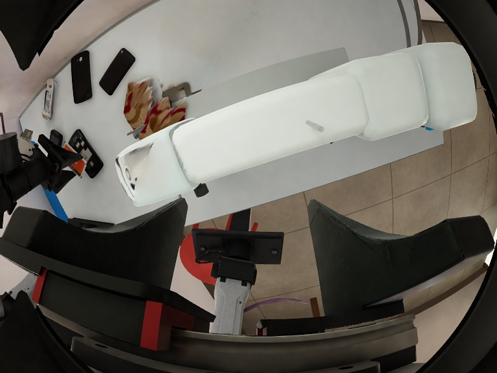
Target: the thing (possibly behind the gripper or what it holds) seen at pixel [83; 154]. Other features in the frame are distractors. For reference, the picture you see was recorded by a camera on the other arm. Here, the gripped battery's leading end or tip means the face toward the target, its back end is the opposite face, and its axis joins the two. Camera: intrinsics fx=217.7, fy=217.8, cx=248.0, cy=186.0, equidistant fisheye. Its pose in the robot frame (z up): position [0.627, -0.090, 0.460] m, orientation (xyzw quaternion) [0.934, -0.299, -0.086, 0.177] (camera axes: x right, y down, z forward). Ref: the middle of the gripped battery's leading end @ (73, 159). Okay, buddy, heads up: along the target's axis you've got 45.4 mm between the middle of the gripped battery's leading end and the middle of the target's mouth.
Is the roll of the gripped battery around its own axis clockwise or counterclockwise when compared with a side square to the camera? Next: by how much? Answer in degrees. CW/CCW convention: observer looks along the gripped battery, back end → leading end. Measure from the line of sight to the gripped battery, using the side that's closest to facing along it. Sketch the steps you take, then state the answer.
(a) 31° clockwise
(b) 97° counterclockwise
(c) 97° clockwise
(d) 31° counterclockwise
Across its leading end, its midline runs from (62, 149) to (84, 170)
Square to the camera, that would run from (66, 144) to (80, 175)
So it's rolled about 31° counterclockwise
Answer: d
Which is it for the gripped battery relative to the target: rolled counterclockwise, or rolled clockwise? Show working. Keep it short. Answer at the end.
Across its leading end, its midline runs from (62, 149) to (84, 170)
Matched to the target, that would run from (63, 147) to (83, 172)
So it's rolled about 11° counterclockwise
Answer: Counterclockwise
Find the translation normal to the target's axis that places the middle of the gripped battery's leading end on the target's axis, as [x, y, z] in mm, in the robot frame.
[-3.4, 2.8, 0.0]
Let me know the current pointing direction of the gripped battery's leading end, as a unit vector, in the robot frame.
[-0.01, 0.08, -1.00]
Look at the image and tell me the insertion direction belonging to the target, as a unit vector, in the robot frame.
[0.00, 0.00, -1.00]
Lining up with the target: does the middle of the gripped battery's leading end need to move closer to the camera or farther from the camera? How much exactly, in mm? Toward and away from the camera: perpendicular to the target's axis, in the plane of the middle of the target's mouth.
Unclear from this view: somewhere between 4.0 mm closer and 14.0 mm farther. I'd look again from closer, or from another side.
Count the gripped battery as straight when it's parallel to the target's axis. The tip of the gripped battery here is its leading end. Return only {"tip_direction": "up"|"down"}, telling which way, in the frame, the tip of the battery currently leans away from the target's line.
{"tip_direction": "up"}
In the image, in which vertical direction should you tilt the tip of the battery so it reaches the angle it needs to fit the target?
Down
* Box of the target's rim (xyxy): [71, 135, 97, 173]
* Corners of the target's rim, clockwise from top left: (79, 135), (97, 160), (88, 173), (71, 149)
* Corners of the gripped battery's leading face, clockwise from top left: (65, 141), (87, 162), (81, 178), (60, 157)
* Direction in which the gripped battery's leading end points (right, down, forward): [0.00, -0.44, 0.90]
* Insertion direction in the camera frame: [0.05, -0.38, 0.92]
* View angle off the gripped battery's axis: 49°
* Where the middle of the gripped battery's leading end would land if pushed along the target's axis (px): (84, 154)
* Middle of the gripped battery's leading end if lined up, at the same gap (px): (72, 159)
